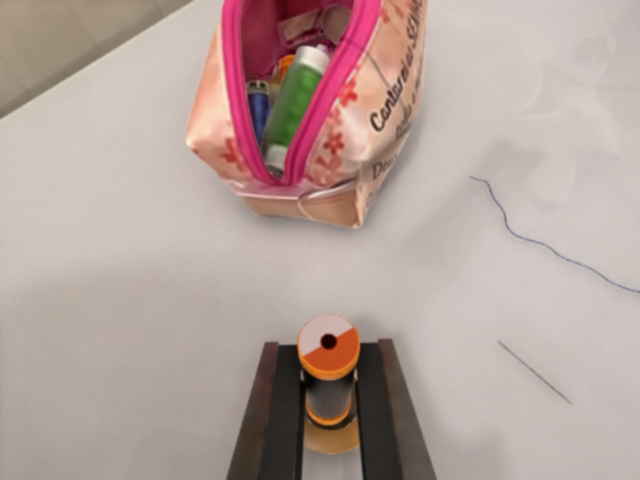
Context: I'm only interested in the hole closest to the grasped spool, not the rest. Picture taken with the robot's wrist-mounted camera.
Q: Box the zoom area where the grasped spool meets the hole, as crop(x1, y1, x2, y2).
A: crop(200, 280, 400, 480)
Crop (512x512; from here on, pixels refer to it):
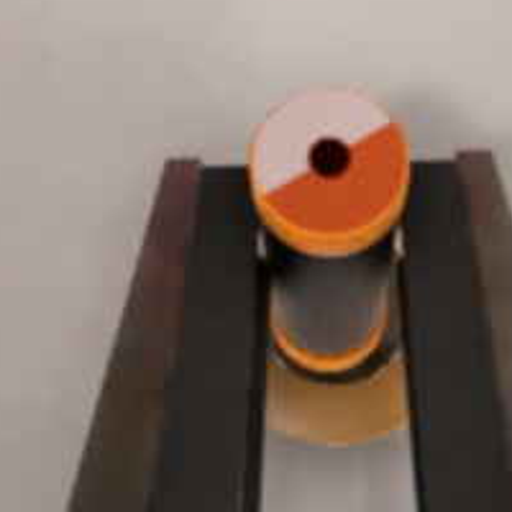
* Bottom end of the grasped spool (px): (328, 311)
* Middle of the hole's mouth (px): (332, 285)
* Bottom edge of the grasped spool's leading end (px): (328, 372)
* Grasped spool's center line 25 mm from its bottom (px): (328, 258)
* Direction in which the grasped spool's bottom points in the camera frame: [0.01, 0.60, 0.80]
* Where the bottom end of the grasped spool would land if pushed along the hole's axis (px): (328, 312)

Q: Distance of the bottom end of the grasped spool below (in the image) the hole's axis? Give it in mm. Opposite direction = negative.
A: 4

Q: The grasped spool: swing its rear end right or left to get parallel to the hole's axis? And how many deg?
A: 0°

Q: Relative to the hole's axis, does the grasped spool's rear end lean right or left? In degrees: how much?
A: 0°

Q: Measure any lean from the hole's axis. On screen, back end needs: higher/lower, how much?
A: Lower, 12°

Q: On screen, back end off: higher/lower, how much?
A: Higher, 12°

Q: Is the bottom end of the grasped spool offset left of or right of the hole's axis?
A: Left

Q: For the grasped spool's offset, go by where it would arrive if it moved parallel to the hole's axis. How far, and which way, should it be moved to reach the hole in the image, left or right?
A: 1 mm right
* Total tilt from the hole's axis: 12°
